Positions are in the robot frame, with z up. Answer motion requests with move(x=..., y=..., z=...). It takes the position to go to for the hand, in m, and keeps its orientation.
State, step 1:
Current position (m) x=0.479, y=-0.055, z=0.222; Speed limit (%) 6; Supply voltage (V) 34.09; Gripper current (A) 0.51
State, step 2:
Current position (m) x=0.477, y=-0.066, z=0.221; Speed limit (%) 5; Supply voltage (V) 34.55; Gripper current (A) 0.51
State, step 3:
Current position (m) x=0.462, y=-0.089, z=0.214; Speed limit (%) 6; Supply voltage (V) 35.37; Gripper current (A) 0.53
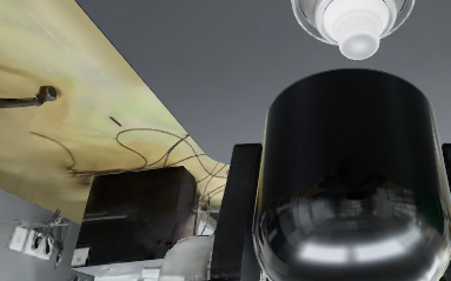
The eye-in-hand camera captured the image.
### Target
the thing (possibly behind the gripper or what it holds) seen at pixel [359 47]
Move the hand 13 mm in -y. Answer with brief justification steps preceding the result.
Now at x=0.462, y=-0.089, z=0.214
Move by x=0.000, y=-0.013, z=0.000
x: 0.462 + 0.000 = 0.462
y: -0.089 - 0.013 = -0.102
z: 0.214 + 0.000 = 0.214
Answer: move(x=0.462, y=-0.102, z=0.214)
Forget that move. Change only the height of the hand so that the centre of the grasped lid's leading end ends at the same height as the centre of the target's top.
move(x=0.462, y=-0.089, z=0.176)
